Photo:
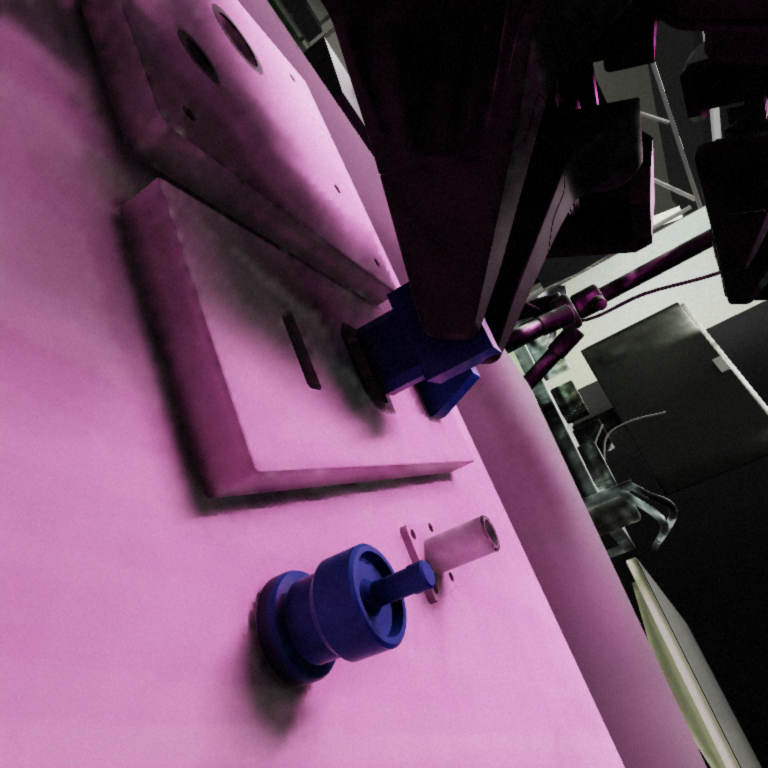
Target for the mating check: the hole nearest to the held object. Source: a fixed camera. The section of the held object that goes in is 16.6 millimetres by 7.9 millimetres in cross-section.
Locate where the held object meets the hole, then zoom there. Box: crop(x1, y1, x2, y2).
crop(310, 300, 440, 430)
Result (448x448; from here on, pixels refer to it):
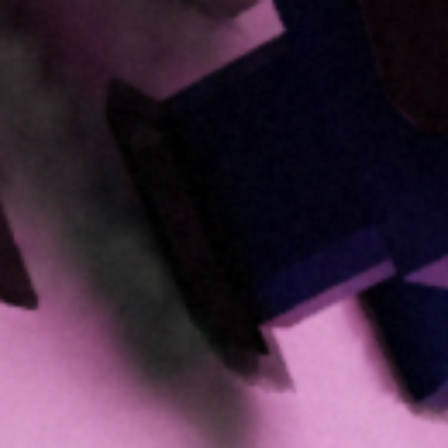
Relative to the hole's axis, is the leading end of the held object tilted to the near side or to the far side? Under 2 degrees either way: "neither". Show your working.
Leading end at (217, 216)
10 mm back along its center line: (345, 146)
If it were straight, that would be at (344, 144)
The difference has a component of 0.3 px to the far side
At about 3.5 px/mm, that's 0.3 / 3.5 = 0.1 mm
Its tail end leans asin(0.1 / 10) = 1° that way, so its leading end points to the near side
Answer: neither
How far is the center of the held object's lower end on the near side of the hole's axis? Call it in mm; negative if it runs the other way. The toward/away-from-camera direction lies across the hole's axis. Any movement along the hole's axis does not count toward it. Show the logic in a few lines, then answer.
Leading end at (217, 216), hole at (192, 230)
Gap along the axis ≈ 2.2 mm
Pushed straight in, it lands at (189, 231)
Its miss has a component of 3.4 px to the near side
Scale that way ≈ 4.73 px/mm
Offset = 3.4 / 4.73 = 0.7 mm
Answer: +0.7
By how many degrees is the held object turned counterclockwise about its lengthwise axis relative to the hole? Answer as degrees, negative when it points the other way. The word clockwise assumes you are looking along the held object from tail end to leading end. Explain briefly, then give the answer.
Across its leading end, its midline runs from (168, 107) to (267, 327)
Matched to the hole, that would run from (173, 109) to (262, 327)
So it's rolled about 5° counterclockwise
Answer: +5
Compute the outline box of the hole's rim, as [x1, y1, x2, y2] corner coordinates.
[129, 111, 266, 354]
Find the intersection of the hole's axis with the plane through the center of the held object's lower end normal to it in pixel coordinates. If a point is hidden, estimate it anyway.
(220, 214)
